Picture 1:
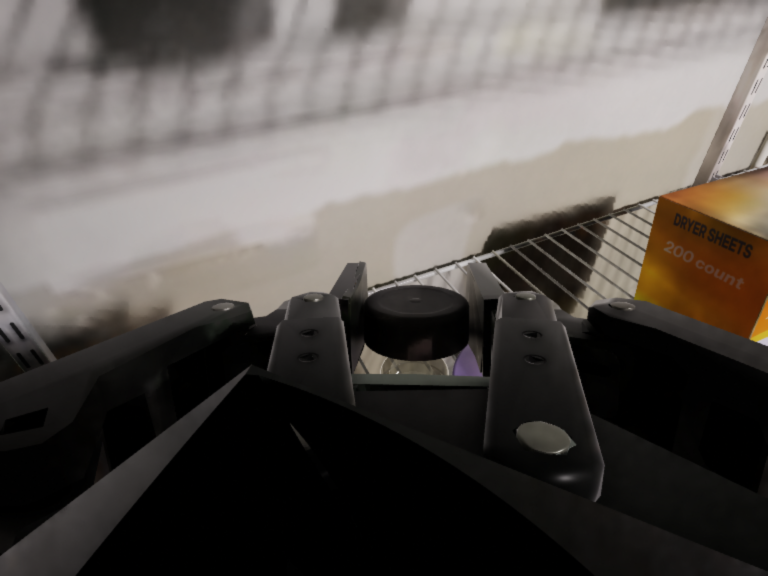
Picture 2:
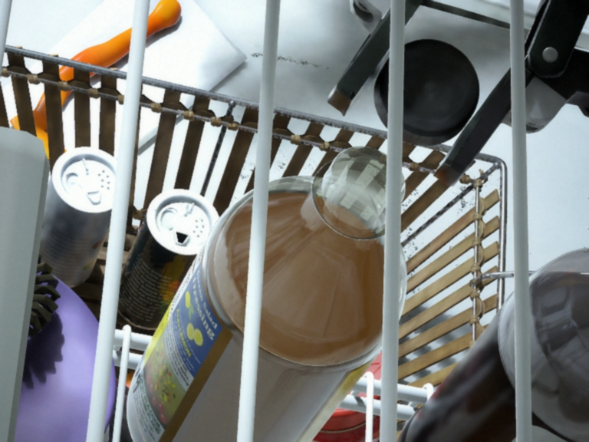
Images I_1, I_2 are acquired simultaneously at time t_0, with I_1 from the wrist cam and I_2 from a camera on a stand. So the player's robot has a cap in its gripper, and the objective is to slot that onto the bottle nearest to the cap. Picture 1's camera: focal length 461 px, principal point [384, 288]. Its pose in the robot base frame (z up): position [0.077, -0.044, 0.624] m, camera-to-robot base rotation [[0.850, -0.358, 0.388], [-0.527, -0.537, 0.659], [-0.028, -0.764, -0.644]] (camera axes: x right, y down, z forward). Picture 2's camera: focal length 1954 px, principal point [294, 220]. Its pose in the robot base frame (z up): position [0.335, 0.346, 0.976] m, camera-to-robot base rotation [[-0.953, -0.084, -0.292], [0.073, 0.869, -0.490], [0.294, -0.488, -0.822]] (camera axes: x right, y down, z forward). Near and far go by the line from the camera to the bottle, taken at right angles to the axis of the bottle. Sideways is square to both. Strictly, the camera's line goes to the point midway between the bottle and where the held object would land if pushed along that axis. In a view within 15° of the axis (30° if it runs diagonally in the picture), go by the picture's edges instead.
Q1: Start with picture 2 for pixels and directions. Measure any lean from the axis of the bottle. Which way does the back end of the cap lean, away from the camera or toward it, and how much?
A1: Toward the camera, 22 degrees.

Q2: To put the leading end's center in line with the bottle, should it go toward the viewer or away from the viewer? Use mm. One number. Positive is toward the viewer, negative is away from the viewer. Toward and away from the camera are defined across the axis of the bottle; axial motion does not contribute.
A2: 13.3

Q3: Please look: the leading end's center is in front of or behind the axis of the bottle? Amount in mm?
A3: behind, 13.3 mm

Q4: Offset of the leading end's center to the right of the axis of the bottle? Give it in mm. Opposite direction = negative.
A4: 0.5

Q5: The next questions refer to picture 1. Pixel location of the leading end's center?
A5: [415, 337]

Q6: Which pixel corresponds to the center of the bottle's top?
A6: [414, 370]

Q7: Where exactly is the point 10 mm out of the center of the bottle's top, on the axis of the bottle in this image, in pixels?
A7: [414, 351]

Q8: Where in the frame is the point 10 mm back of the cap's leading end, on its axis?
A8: [415, 305]

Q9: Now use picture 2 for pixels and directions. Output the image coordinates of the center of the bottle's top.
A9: [369, 178]

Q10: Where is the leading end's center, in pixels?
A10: [423, 96]

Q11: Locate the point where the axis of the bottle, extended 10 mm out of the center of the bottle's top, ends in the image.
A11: [380, 161]

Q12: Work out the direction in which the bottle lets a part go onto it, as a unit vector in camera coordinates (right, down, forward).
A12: [-0.29, 0.49, 0.82]

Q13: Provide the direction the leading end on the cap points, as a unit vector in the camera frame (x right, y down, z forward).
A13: [-0.11, 0.20, 0.97]

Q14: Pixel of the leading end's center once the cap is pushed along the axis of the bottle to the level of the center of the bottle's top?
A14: [389, 150]

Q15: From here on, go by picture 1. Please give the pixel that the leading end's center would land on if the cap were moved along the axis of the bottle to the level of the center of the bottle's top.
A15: [414, 401]

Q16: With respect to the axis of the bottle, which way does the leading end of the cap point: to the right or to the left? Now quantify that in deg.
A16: right, 1°
